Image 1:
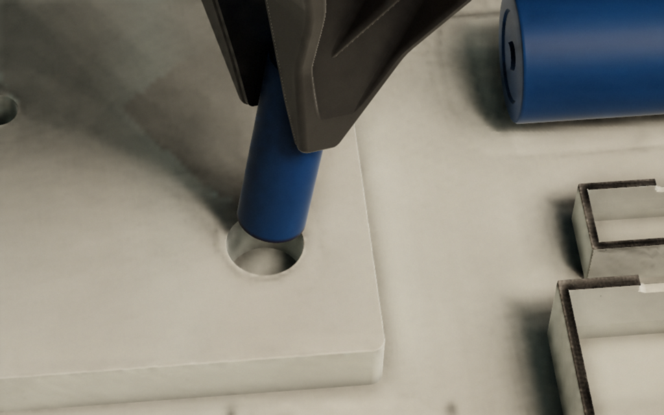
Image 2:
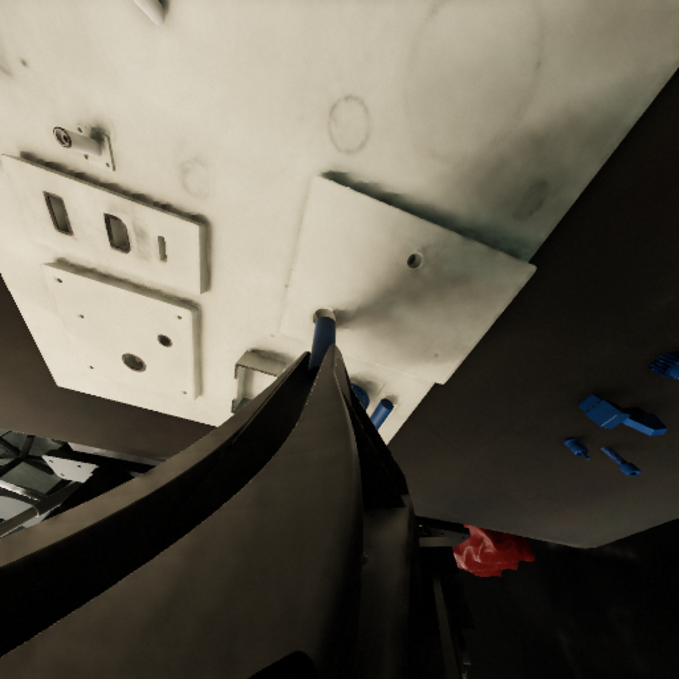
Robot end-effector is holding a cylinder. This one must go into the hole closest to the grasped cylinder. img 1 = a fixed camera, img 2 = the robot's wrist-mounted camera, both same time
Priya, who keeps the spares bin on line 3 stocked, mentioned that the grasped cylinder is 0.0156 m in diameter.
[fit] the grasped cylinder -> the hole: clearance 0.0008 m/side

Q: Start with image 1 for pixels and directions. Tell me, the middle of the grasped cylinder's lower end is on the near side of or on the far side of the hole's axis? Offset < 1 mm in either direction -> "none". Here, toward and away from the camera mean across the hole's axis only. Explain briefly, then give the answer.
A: Image 1: leading end at (271, 219), hole at (264, 243)
Image 2: leading end at (325, 324), hole at (323, 319)
Let g be the gap along the axis, d the offset away from image 1's camera, and s the offset to the right in image 1
s ≈ 1.4 mm
In image 1 it looks 5.4 mm out along the axis: 0.59 g + 0.81 d = 5.4
In image 2 it looks 2.7 mm across the axis (right is positive): 1.0 d - 0.09 s = 2.7
Solving: g = 5.3 mm, d = 2.8 mm
=> Far side
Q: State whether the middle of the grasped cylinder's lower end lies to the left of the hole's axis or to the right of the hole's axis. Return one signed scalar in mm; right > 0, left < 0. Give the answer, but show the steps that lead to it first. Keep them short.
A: Leading end at (271, 219), hole at (264, 243)
Gap along the axis ≈ 5.2 mm
Pushed straight in, it lands at (271, 232)
Its miss has a component of 6.2 px right
Scale that way ≈ 4.45 px/mm
Offset = 6.2 / 4.45 = 1.4 mm
=> 1.4
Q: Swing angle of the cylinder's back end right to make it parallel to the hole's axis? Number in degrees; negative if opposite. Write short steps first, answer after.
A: Leading end at (271, 219)
20 mm back along its center line: (284, 155)
If it were straight, that would be at (271, 163)
The difference has a component of 13.8 px right
At about 4.64 px/mm, that's 13.8 / 4.64 = 3.0 mm
Its back end leans asin(3.0 / 20) = 9° that way, so its leading end points left
=> -9
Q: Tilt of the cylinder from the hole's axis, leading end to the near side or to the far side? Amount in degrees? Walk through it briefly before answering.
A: If it were straight, the cylinder would be seen about 37° from end-on
It's seen about 45° from end-on
Its back end leans 45 - 37 = 8° to the far side, so its leading end points to the near side
=> 8 degrees to the near side
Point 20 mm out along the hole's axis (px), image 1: (264, 188)
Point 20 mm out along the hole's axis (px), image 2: (320, 330)
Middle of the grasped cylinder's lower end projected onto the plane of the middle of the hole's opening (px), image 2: (326, 321)
